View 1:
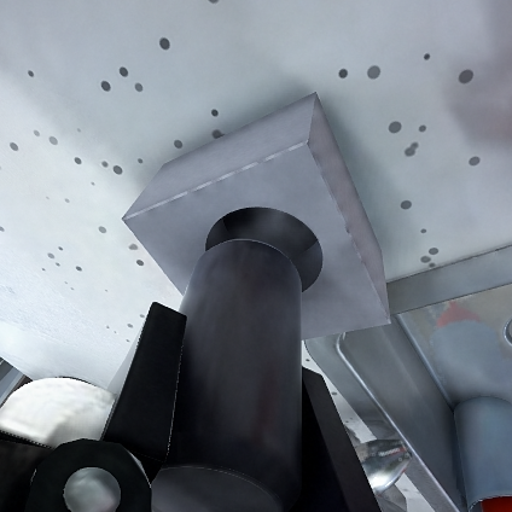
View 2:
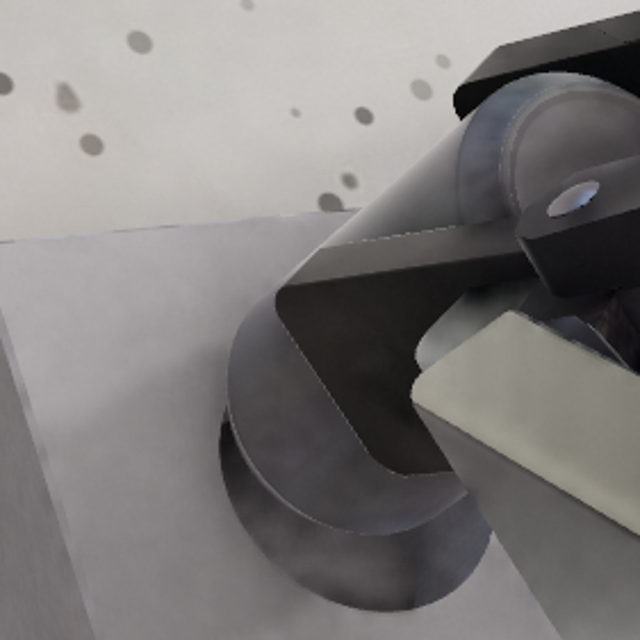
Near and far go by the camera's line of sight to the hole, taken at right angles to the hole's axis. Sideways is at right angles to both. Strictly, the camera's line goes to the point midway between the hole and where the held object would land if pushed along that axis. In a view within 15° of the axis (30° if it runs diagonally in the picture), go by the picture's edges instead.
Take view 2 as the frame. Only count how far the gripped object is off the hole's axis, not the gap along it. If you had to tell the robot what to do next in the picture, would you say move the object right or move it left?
I'd say move it right.
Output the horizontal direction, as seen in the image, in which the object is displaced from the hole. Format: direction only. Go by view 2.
left
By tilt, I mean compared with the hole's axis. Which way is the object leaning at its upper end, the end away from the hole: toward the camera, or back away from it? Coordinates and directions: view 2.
Toward the camera
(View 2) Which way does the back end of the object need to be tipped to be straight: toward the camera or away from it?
The back end needs to be tipped away from the camera.
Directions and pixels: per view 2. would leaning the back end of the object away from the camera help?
yes
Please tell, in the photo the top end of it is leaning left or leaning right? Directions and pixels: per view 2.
right
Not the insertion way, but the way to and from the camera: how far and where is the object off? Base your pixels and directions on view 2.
0.8 mm too far from the camera
